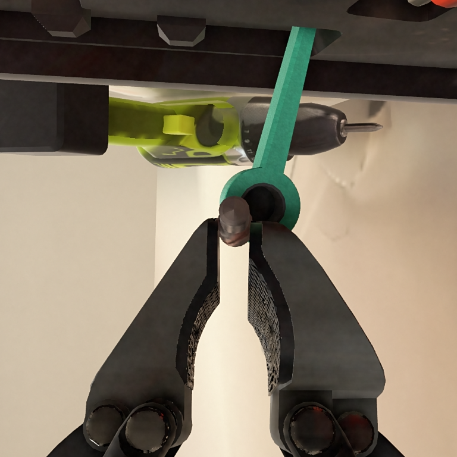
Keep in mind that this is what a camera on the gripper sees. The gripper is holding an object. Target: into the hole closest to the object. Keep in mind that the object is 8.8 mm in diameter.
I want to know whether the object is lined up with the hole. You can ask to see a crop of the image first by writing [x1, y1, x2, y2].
[170, 140, 350, 320]
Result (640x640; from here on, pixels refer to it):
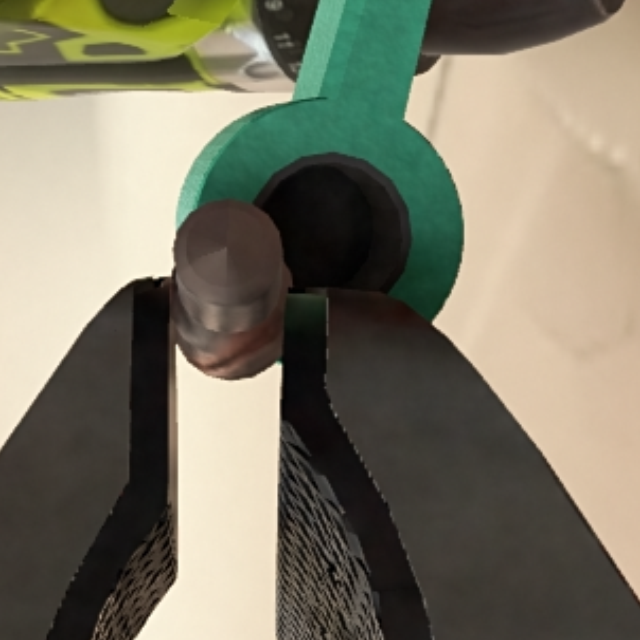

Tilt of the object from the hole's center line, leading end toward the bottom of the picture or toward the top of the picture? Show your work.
Leading end at [232, 325]
20 mm back along its center line: [227, 248]
If it were straight, that would be at [264, 354]
The difference has a component of 104.7 px toward the top of the picture
At about 15.43 px/mm, that's 104.7 / 15.43 = 6.8 mm
Its tail end leans asin(6.8 / 20) = 20° that way, so its leading end points toward the bottom of the picture
So: Down

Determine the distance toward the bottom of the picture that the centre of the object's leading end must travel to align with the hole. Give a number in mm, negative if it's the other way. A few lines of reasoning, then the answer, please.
Leading end at [232, 325], hole at [329, 236]
Gap along the axis ≈ 1.5 mm
Pushed straight in, it lands at [230, 323]
Its miss has a component of 87.0 px toward the bottom of the picture
Scale that way ≈ 13.18 px/mm
Offset = 87.0 / 13.18 = 6.6 mm
So: -6.6

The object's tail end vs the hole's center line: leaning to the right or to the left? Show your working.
Leading end at [232, 325]
20 mm back along its center line: [227, 248]
If it were straight, that would be at [264, 354]
The difference has a component of 35.6 px to the left
At about 15.44 px/mm, that's 35.6 / 15.44 = 2.3 mm
Its tail end leans asin(2.3 / 20) = 7° that way, so its leading end points to the right
So: Left

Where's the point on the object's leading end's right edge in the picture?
[293, 323]

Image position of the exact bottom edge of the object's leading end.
[232, 384]

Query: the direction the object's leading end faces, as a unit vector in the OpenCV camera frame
[0.03, 0.25, 0.97]
